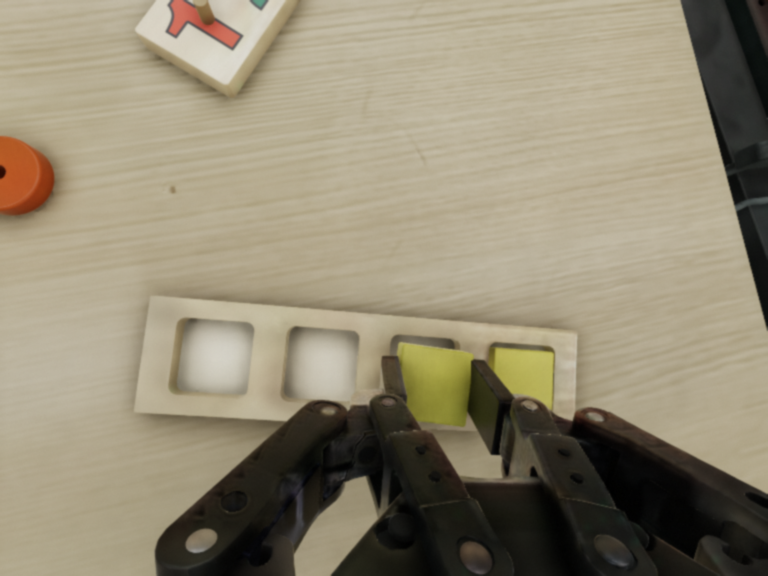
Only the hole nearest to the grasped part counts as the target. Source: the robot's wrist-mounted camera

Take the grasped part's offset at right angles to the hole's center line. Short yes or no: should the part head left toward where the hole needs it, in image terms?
No
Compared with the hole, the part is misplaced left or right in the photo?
Left
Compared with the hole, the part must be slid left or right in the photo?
Right
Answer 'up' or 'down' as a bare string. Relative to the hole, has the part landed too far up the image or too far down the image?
down
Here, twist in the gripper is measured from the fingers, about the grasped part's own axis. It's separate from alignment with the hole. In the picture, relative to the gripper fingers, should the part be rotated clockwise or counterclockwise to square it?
It should be rotated counterclockwise.
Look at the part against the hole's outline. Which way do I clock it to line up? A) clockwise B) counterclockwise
B
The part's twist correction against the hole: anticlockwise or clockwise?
The twist correction is anticlockwise.
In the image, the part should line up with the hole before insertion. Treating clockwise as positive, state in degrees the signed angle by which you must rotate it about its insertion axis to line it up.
-3°
